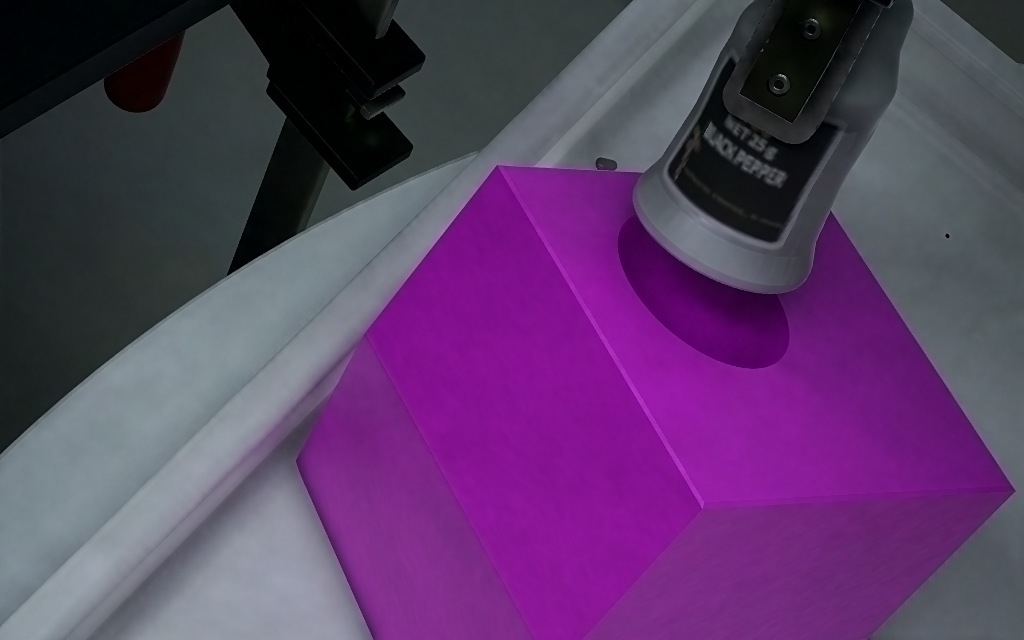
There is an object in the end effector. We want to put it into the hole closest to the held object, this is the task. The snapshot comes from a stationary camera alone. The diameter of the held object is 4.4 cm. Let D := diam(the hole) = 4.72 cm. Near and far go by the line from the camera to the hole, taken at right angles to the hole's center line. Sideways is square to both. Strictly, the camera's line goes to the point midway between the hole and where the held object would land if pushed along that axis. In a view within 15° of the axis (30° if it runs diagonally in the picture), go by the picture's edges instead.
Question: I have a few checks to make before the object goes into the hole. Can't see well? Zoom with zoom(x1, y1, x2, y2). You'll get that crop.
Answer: zoom(530, 120, 860, 450)
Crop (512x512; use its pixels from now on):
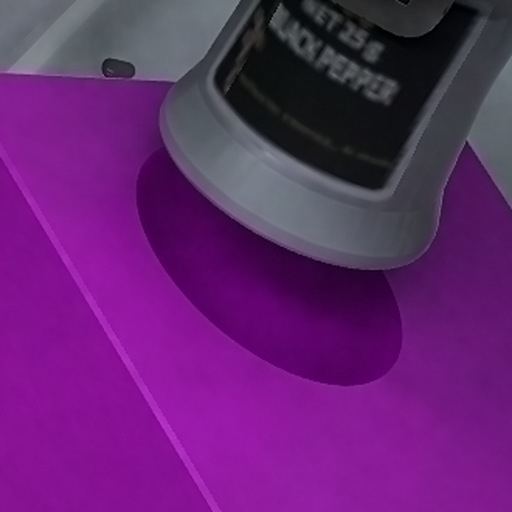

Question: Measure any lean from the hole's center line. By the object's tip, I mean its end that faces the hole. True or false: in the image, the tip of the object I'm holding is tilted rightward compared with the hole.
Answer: True

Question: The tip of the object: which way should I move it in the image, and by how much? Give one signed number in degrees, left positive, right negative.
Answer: 11°

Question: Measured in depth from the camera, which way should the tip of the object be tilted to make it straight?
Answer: Away from the camera

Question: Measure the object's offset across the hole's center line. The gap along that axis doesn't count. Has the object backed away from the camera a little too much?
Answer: Yes

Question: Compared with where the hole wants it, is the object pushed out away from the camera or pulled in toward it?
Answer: Pushed out

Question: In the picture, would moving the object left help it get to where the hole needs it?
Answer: No
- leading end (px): (293, 178)
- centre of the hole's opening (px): (270, 261)
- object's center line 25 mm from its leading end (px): (368, 41)
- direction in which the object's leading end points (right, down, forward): [-0.40, 0.77, 0.49]
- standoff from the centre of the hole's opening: 13 mm
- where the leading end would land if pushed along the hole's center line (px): (244, 235)
